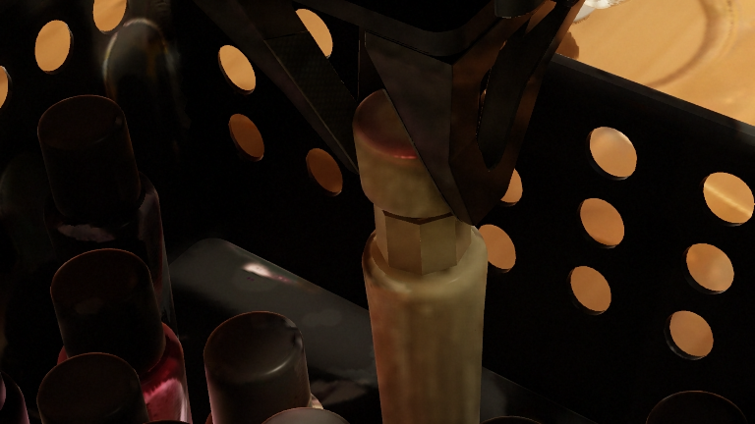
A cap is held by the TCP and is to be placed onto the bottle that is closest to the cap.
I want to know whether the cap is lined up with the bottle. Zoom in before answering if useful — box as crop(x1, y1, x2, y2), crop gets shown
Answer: crop(320, 90, 530, 300)
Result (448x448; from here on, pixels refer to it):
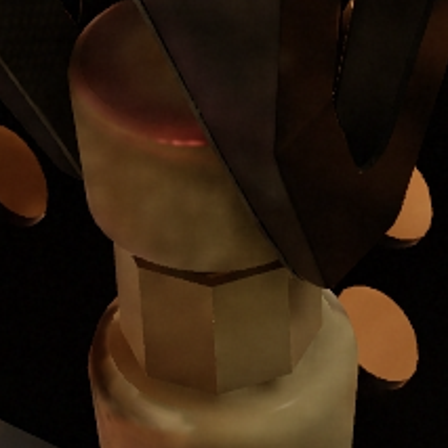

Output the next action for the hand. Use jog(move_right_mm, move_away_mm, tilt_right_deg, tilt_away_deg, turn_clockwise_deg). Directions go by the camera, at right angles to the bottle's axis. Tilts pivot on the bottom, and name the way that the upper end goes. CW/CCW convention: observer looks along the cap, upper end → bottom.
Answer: jog(-0.2, 0.2, 2, 2, 0)

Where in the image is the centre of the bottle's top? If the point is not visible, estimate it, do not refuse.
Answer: (215, 218)

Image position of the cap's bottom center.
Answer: (215, 193)

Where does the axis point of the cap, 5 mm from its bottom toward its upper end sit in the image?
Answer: (212, 159)

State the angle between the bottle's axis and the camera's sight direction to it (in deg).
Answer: 49°

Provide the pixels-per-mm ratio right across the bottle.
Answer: 9.2

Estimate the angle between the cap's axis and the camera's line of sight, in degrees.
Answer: 48°

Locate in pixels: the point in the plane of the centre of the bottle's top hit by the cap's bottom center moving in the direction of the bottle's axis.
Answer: (217, 219)
